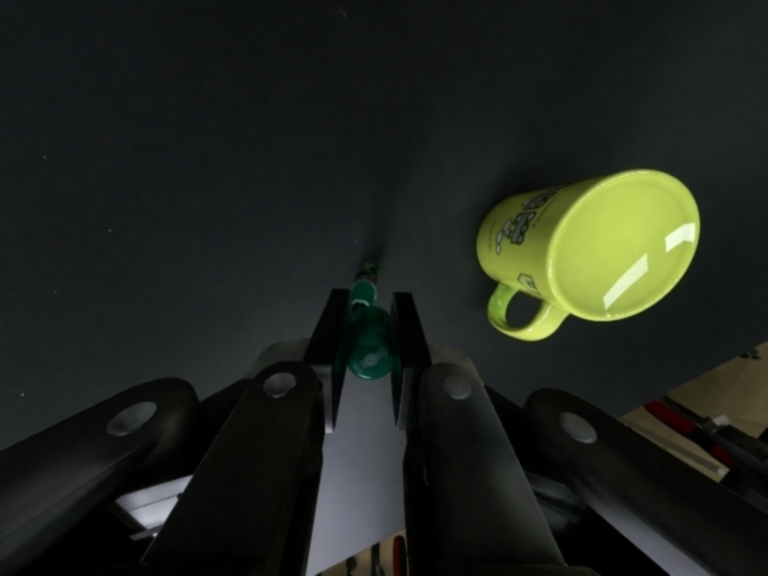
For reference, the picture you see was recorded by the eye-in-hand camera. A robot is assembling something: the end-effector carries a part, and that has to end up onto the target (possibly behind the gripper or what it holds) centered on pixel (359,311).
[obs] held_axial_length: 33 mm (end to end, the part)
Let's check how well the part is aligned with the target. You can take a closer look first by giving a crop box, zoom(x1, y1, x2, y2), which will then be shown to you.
zoom(310, 280, 450, 420)
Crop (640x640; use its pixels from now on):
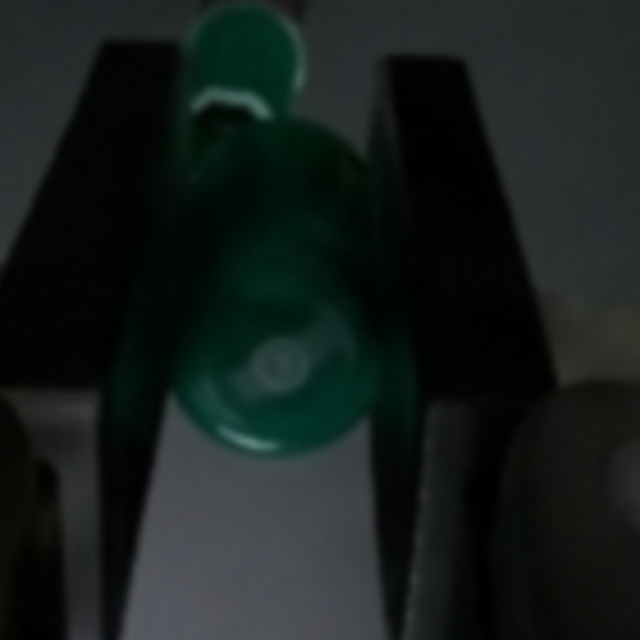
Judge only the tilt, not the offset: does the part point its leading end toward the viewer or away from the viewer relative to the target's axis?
away
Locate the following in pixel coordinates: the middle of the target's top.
[224, 144]
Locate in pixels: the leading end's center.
[282, 205]
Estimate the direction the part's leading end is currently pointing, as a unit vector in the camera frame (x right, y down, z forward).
[-0.05, -0.13, 0.99]
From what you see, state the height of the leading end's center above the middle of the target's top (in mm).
14.2 mm
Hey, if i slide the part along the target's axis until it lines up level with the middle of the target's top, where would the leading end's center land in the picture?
[287, 149]
